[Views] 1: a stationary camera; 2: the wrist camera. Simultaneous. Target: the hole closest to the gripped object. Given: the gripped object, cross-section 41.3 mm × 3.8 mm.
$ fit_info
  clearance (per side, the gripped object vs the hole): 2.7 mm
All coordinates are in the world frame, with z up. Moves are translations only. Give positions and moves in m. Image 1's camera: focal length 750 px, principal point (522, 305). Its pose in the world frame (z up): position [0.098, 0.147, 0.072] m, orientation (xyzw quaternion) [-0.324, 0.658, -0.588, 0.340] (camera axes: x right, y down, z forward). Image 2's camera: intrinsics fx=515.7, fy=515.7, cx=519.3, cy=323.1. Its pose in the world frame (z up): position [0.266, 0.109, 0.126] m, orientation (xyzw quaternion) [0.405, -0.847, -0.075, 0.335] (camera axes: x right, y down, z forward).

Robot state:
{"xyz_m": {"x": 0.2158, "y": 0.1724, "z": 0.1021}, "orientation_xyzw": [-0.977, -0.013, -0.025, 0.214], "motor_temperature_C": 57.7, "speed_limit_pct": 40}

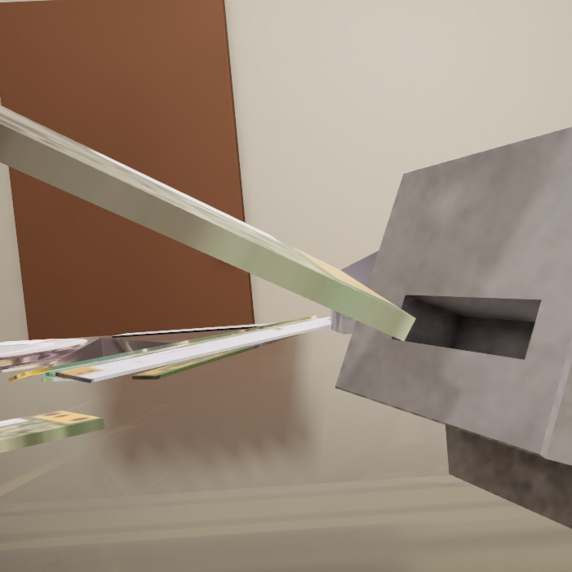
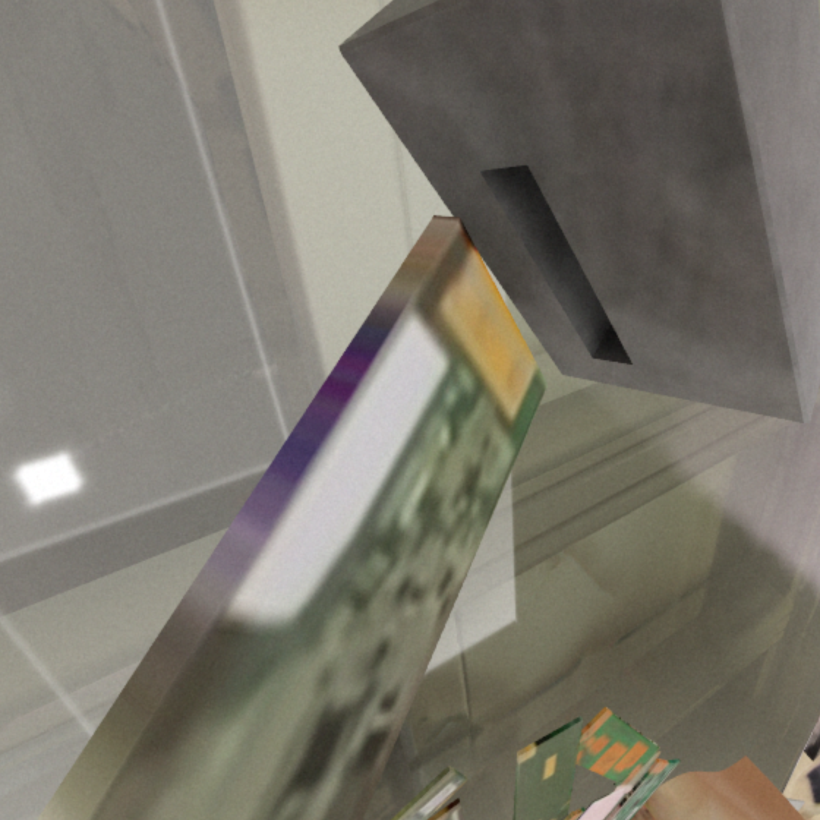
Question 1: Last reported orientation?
[-0.977, -0.013, -0.025, 0.214]
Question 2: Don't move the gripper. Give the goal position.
{"x": 0.2158, "y": 0.1724, "z": 0.1021}
